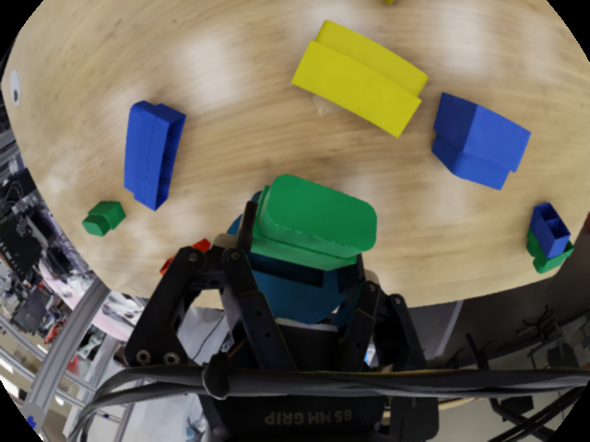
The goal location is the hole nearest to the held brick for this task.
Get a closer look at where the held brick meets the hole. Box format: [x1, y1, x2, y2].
[190, 150, 370, 330]
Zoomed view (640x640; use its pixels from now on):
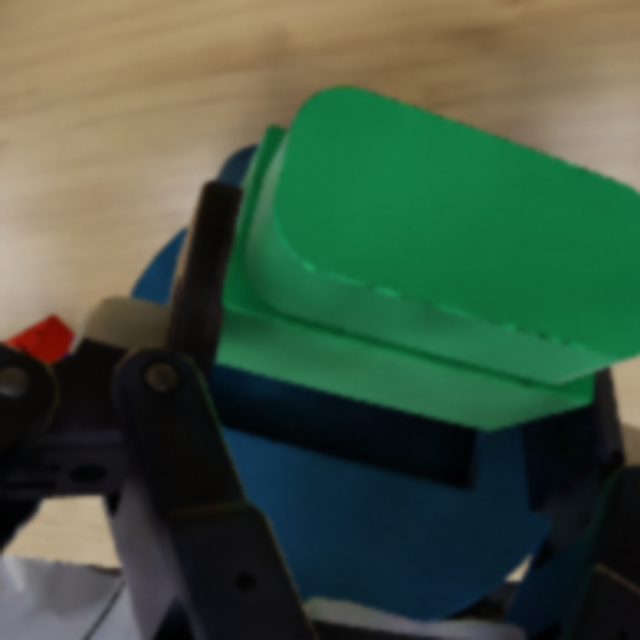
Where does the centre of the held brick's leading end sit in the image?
[363, 322]
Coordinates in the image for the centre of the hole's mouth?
[349, 386]
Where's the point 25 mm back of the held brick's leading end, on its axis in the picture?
[407, 288]
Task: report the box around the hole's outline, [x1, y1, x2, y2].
[189, 283, 500, 491]
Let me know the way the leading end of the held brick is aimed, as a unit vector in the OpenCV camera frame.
[-0.32, 0.31, 0.90]
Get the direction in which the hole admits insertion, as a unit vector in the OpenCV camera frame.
[-0.12, 0.43, 0.89]
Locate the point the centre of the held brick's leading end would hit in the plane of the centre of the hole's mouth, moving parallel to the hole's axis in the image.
[351, 363]
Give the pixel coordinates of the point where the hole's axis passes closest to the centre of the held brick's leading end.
[361, 348]
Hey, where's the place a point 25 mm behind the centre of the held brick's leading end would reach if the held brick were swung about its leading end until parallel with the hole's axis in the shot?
[378, 270]
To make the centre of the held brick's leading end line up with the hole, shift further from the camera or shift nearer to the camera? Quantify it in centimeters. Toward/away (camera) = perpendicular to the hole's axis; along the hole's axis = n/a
0.5 cm nearer
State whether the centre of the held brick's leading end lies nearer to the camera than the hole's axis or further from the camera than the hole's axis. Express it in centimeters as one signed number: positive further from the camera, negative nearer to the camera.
0.5
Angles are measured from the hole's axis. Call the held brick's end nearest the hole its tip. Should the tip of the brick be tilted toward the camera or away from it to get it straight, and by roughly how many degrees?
Toward the camera, 3°
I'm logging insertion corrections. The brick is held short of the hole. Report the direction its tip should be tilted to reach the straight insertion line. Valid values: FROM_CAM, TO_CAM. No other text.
TO_CAM
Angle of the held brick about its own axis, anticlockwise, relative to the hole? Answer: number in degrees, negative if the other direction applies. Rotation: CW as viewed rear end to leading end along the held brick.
4
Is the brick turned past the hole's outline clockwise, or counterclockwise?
counterclockwise
